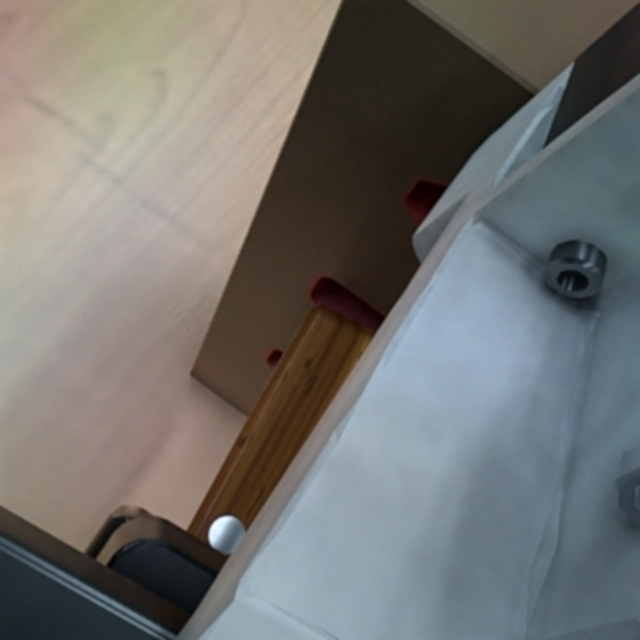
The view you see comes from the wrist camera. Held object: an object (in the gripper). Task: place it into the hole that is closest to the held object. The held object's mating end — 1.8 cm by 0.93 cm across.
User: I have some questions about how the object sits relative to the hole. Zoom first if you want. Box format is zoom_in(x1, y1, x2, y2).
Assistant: zoom_in(150, 220, 490, 560)
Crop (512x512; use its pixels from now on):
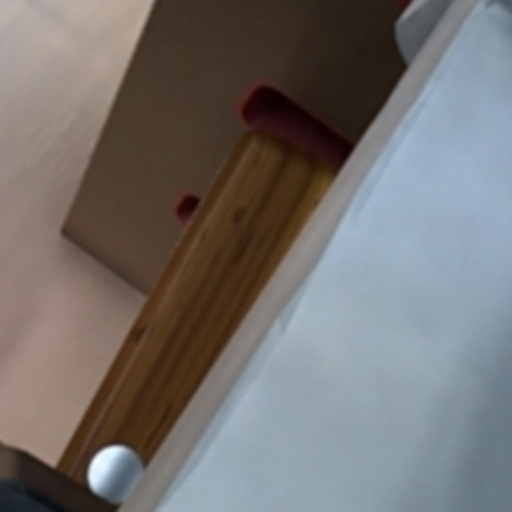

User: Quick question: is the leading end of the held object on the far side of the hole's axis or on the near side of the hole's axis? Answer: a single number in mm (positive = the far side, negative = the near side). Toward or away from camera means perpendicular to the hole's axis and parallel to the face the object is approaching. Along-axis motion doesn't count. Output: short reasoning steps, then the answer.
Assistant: Leading end at (299, 149), hole at (307, 142)
Gap along the axis ≈ 2.1 mm
Pushed straight in, it lands at (306, 140)
Its miss has a component of 1.1 px to the near side
Scale that way ≈ 3.31 px/mm
Offset = 1.1 / 3.31 = 0.3 mm
Answer: -0.3

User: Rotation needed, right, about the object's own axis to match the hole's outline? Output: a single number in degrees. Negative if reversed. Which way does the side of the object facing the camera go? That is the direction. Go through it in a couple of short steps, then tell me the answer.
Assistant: Across its leading end, its midline runs from (255, 126) to (344, 173)
Matched to the hole, that would run from (256, 123) to (342, 175)
So it's rolled about 7° left
Answer: 7

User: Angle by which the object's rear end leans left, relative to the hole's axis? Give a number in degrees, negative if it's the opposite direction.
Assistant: -6

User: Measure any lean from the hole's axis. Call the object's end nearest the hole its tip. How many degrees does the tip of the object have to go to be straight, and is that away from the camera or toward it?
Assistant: 7°, away from the camera
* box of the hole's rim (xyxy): [235, 77, 385, 202]
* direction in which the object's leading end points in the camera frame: [0.46, -0.80, 0.38]
